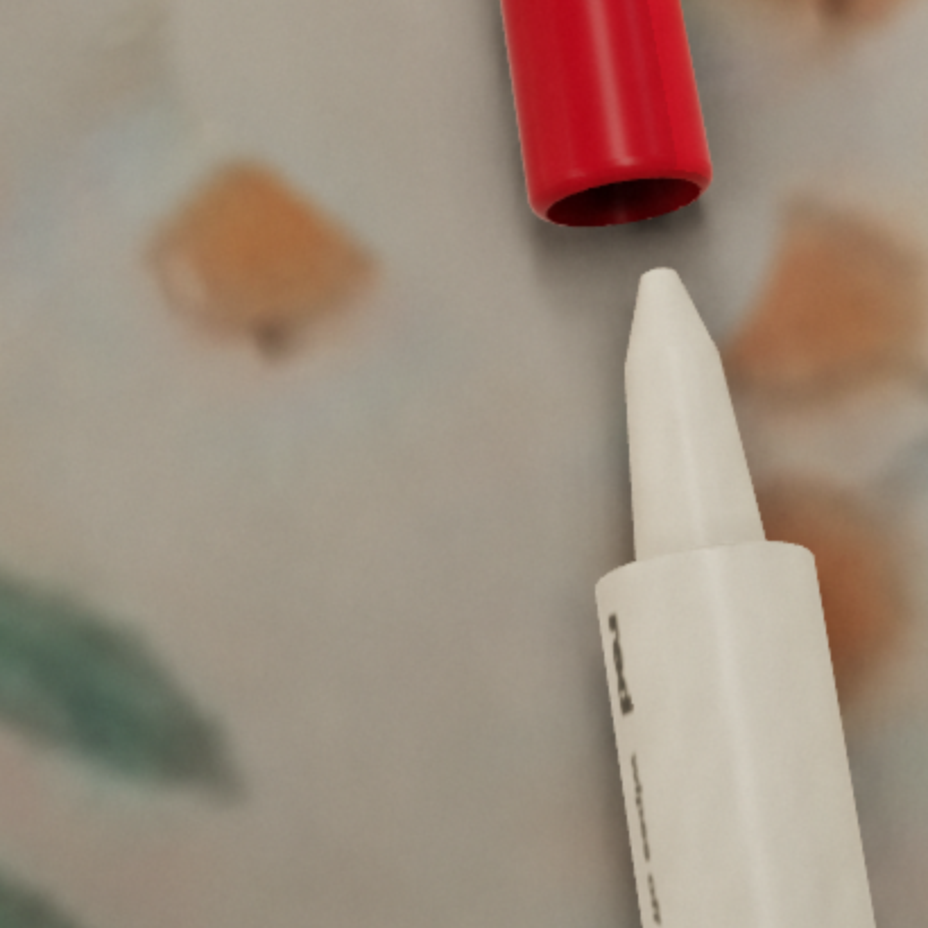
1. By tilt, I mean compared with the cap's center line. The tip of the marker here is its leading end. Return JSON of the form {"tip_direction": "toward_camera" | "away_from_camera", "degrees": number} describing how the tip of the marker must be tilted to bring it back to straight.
{"tip_direction": "toward_camera", "degrees": 8}
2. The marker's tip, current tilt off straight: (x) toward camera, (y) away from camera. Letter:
y
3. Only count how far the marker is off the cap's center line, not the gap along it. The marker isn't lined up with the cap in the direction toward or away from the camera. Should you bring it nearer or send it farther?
Farther
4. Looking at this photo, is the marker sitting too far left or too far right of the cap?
It's sitting too far right.
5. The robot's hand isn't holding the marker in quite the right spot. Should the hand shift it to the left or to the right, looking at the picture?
It should shift it to the left.
